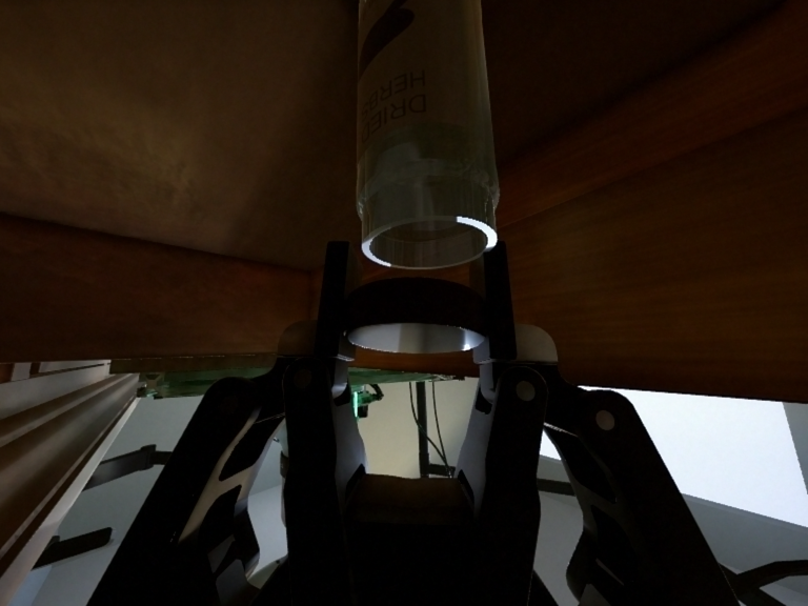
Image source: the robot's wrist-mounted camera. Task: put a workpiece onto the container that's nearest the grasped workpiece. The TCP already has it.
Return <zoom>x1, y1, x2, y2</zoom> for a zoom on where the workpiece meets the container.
<zoom>280, 150, 550, 420</zoom>
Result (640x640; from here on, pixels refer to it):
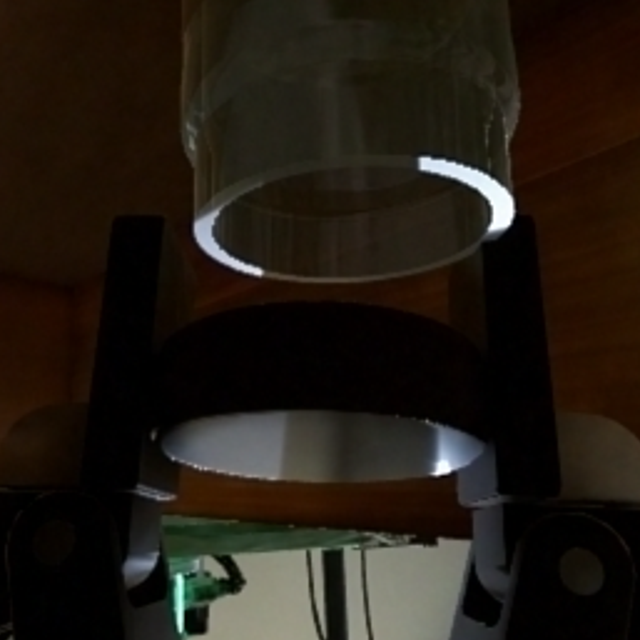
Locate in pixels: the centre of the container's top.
[350, 236]
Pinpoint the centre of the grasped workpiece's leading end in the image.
[318, 370]
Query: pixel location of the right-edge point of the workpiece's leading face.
[478, 370]
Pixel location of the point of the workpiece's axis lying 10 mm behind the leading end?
[317, 439]
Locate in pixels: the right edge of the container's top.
[509, 227]
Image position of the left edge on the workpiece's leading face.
[166, 369]
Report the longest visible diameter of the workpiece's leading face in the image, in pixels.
323
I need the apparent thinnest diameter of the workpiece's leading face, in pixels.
115
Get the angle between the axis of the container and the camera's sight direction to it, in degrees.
68
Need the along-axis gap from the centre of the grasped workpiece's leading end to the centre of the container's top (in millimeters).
15
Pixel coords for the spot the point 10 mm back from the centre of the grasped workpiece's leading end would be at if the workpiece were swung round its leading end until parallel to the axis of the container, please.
[321, 441]
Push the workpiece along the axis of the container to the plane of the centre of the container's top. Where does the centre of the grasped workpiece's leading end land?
[315, 269]
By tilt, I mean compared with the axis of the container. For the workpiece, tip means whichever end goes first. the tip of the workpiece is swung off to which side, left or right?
right
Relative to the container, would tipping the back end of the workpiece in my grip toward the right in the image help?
Yes
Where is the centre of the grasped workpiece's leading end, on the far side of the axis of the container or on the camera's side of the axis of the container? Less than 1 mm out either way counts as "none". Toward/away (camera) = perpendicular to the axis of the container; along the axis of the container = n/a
Far side
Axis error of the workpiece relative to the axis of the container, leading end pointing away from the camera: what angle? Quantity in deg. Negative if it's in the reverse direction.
11
